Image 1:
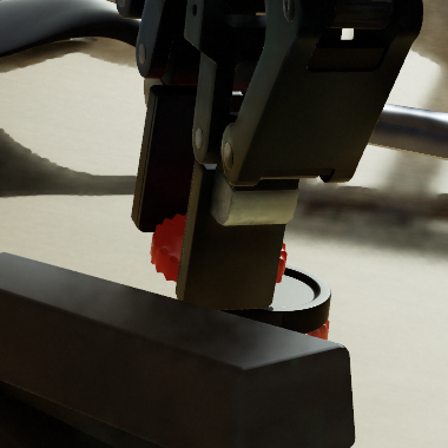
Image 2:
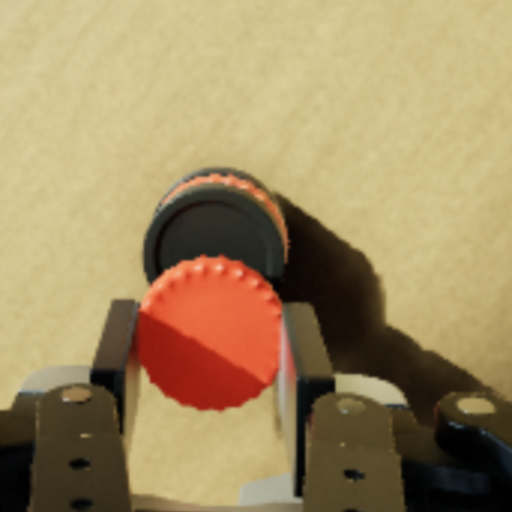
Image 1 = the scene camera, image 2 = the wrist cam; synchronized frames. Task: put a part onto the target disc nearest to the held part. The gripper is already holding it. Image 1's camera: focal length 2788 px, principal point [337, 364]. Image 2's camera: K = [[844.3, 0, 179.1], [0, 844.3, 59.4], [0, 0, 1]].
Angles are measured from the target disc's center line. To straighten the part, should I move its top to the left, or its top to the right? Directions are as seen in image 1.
Top to the left
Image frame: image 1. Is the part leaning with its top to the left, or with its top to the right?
Top to the right
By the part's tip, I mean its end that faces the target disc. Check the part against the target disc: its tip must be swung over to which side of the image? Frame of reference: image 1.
Right
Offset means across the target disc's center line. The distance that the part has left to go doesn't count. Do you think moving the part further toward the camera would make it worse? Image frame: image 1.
Yes
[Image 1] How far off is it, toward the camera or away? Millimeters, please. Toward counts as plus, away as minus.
+5 mm
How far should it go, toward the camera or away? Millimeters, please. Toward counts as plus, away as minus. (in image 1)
-5 mm
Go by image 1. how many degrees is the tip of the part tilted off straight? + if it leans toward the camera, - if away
-6°
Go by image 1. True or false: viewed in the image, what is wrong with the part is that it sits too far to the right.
False
